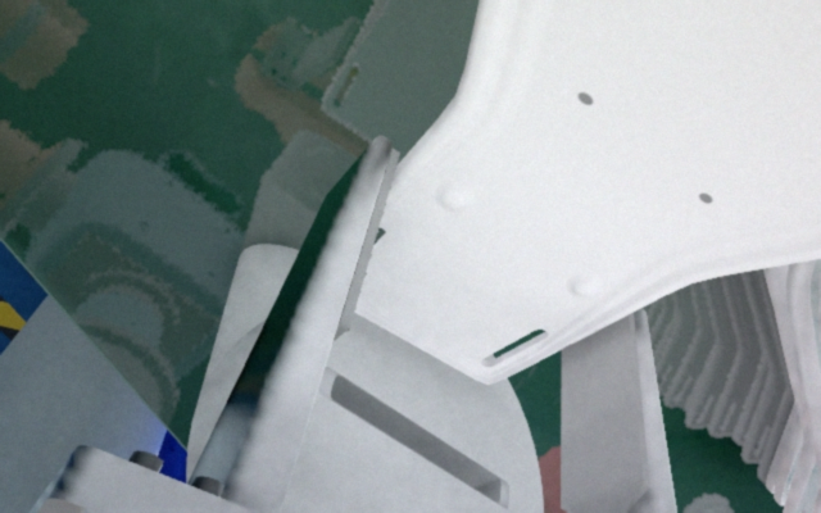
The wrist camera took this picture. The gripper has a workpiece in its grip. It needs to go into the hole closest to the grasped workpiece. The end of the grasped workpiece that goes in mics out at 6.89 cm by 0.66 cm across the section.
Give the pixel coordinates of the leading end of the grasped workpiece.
(402, 330)

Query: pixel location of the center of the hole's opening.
(422, 442)

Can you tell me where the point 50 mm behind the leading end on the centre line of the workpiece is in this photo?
(523, 241)

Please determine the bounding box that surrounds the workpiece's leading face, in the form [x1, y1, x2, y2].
[304, 268, 487, 387]

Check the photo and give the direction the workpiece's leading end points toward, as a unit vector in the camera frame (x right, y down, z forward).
[-0.58, 0.50, 0.64]

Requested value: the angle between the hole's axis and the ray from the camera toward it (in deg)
47°

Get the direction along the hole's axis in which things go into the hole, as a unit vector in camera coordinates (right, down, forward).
[-0.67, 0.45, 0.59]

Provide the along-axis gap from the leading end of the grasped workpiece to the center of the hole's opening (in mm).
15.4 mm

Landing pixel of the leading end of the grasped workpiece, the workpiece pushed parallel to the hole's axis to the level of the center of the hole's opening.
(368, 349)

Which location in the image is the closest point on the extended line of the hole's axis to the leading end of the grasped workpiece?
(459, 427)

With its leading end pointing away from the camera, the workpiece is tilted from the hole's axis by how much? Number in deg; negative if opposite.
5

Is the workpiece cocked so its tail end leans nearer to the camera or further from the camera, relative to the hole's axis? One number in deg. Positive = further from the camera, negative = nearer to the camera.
-5

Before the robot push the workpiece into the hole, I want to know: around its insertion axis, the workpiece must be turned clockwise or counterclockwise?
Clockwise

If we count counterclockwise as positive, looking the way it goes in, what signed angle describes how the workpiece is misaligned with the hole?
2°

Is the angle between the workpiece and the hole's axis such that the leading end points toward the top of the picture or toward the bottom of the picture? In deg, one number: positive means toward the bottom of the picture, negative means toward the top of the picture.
4

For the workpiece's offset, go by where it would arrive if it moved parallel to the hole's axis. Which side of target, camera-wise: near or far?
Near.

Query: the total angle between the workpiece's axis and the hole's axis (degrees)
7°
